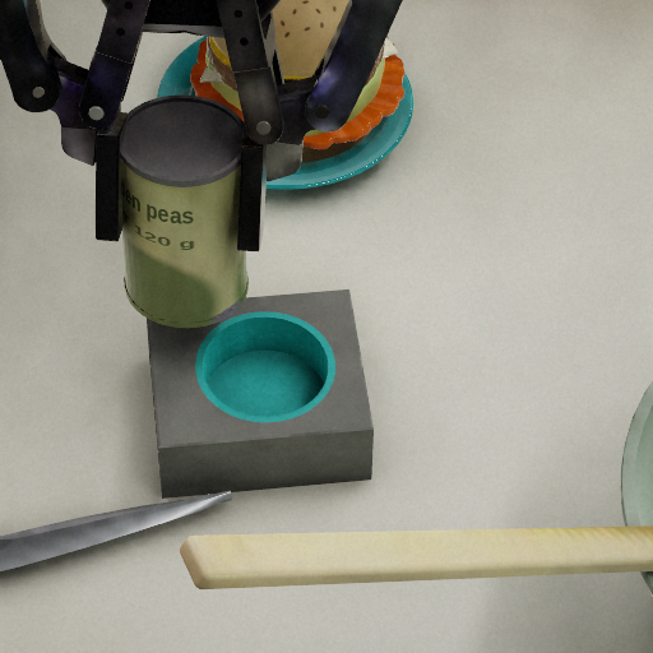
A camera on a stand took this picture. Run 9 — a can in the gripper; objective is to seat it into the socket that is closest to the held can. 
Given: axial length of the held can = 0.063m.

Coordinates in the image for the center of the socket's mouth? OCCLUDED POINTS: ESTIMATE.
(264, 365)
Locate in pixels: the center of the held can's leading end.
(186, 284)
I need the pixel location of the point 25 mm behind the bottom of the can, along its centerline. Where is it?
(185, 228)
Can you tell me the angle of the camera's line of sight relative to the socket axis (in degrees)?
40°
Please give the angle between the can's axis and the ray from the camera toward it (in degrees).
48°
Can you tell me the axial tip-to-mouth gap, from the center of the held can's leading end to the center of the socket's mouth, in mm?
20.0 mm
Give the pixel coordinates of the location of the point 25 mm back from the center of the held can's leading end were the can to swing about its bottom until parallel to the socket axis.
(183, 232)
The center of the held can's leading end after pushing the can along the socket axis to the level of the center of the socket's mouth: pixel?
(188, 323)
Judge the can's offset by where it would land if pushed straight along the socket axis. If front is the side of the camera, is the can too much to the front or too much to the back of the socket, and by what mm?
Too much to the back, 20.5 mm.
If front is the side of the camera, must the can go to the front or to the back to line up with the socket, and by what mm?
To the front, 20.5 mm.
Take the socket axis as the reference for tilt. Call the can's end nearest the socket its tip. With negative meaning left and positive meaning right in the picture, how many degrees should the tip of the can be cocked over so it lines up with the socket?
2°
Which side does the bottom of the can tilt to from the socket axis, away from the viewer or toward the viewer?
Toward
